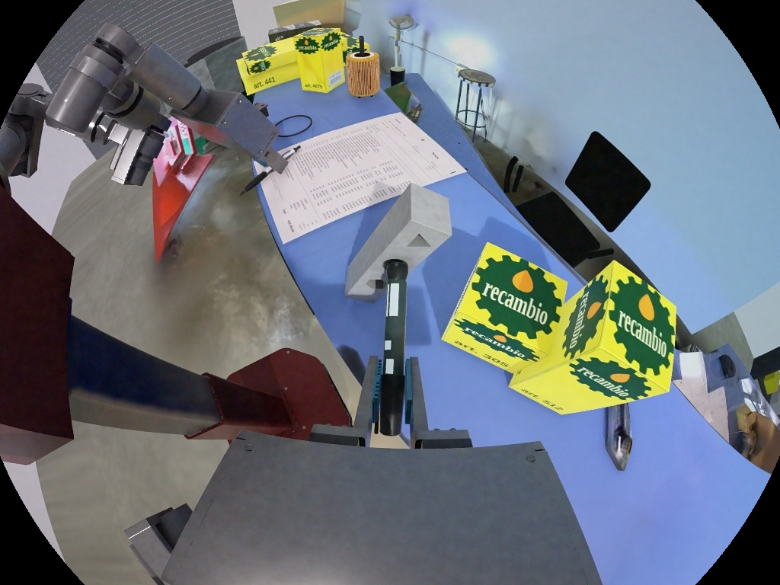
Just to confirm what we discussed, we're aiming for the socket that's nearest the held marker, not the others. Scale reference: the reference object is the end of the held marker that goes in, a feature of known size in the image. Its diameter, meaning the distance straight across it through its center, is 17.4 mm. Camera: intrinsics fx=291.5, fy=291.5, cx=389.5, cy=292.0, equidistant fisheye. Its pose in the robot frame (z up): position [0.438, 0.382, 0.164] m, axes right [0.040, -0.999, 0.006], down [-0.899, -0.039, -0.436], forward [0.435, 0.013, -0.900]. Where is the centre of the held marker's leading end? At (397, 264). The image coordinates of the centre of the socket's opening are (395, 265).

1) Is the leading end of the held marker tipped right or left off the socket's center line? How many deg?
0.3° right
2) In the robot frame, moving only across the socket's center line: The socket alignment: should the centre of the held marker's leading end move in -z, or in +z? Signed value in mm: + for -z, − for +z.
4.0
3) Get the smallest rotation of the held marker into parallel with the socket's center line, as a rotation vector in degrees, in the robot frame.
[0, 10, 0]
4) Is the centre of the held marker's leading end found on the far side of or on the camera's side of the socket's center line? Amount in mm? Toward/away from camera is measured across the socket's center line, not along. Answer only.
4.0 mm to the camera's side
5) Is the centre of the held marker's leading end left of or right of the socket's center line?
right
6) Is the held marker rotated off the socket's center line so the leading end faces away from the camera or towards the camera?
towards
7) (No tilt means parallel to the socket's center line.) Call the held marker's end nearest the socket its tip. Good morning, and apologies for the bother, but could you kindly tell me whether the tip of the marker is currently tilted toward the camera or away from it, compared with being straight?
Toward
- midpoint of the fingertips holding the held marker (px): (393, 369)
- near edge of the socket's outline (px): (395, 258)
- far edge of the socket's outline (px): (394, 272)
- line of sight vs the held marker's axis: 68.4°
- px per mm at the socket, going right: 1.2
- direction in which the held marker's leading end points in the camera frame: [0.04, -0.96, 0.28]
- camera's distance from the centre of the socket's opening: 24.0 cm
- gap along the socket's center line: 1.5 mm
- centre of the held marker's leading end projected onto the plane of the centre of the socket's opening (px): (397, 263)
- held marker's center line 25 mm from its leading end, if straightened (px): (396, 292)
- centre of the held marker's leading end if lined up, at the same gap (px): (395, 267)
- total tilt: 9.7°
